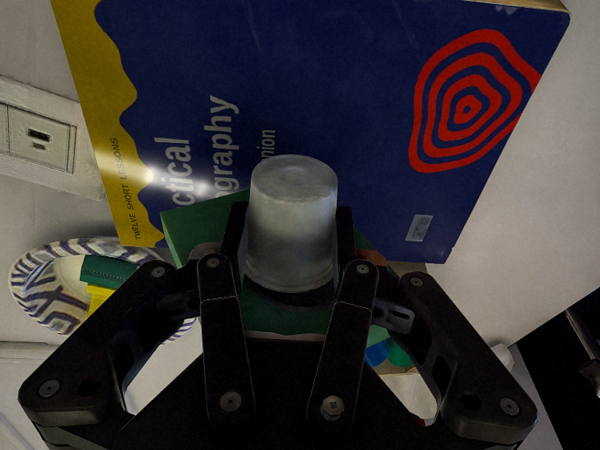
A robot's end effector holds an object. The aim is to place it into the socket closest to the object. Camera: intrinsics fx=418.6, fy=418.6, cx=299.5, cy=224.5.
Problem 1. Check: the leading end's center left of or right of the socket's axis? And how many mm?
left, 6.5 mm
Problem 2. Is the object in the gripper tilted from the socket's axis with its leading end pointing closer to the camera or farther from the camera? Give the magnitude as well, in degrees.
closer, 3°
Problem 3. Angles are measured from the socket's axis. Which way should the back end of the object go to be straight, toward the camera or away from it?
Toward the camera, by 3°.
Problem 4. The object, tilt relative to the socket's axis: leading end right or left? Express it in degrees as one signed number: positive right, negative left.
0
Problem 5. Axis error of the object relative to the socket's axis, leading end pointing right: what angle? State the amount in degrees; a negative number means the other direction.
0
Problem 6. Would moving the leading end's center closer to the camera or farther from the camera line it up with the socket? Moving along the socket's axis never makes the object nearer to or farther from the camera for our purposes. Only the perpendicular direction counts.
closer
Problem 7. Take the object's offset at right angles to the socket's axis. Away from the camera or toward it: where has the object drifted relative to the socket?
Away from it
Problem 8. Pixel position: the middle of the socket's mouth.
(301,263)
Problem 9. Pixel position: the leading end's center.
(289,253)
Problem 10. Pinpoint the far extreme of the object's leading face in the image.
(292,220)
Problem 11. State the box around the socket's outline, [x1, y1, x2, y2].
[248, 226, 354, 306]
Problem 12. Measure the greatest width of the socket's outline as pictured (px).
106 px
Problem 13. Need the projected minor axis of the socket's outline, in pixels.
79 px
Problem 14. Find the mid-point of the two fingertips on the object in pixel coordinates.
(291,219)
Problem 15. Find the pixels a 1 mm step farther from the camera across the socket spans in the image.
1.5
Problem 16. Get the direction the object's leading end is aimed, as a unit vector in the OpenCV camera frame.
[-0.07, 0.76, 0.64]
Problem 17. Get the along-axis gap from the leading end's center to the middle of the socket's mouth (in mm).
1.8 mm
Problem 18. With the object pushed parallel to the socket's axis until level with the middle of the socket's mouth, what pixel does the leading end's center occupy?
(289,255)
